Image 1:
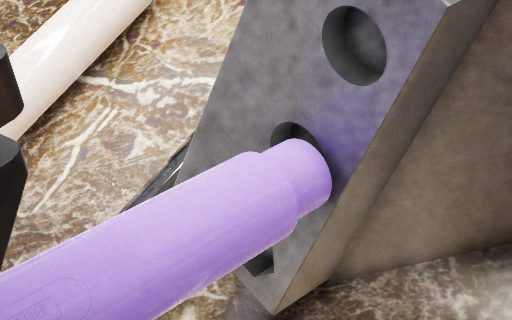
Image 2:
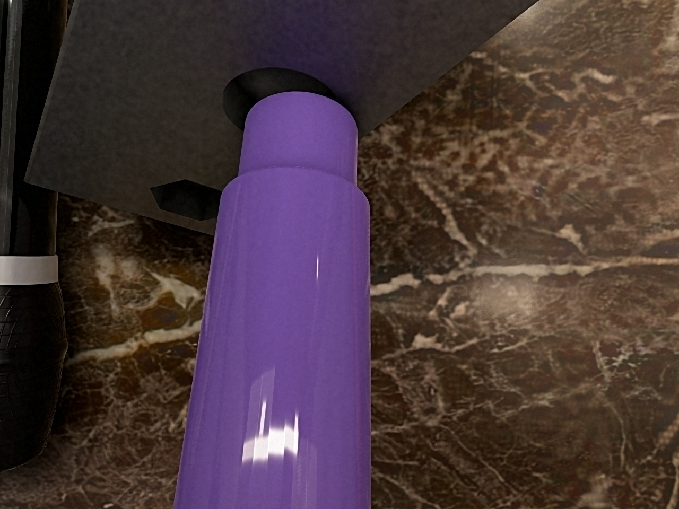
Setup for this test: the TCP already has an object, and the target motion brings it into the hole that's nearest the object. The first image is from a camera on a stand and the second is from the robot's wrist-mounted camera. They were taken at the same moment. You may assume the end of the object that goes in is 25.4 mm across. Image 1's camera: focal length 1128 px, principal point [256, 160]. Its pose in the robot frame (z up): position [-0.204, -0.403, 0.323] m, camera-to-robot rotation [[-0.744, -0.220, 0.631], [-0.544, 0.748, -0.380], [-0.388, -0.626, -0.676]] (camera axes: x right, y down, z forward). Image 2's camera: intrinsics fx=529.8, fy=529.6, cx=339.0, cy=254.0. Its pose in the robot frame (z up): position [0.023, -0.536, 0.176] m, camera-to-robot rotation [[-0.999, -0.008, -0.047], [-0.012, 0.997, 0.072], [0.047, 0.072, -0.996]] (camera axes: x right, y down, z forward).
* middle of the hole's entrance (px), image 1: [297, 157]
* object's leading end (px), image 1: [305, 171]
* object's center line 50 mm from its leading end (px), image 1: [199, 231]
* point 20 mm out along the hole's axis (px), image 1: [257, 179]
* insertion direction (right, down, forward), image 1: [0.69, -0.37, 0.62]
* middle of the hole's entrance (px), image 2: [281, 109]
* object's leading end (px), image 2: [302, 126]
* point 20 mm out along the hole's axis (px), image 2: [273, 188]
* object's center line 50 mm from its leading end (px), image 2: [286, 342]
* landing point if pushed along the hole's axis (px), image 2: [302, 121]
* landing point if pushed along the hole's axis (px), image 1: [308, 170]

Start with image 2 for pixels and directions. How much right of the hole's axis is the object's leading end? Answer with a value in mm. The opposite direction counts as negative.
4.9

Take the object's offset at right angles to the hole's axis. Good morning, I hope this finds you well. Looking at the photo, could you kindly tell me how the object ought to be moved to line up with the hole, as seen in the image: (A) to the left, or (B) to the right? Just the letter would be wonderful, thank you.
A

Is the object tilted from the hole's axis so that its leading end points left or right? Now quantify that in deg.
0 deg

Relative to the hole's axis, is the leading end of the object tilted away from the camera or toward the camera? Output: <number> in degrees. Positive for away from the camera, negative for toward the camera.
0

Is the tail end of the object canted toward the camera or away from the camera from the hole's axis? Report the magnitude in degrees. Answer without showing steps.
0 deg

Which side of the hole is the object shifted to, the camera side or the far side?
The far side, 3.3 mm.
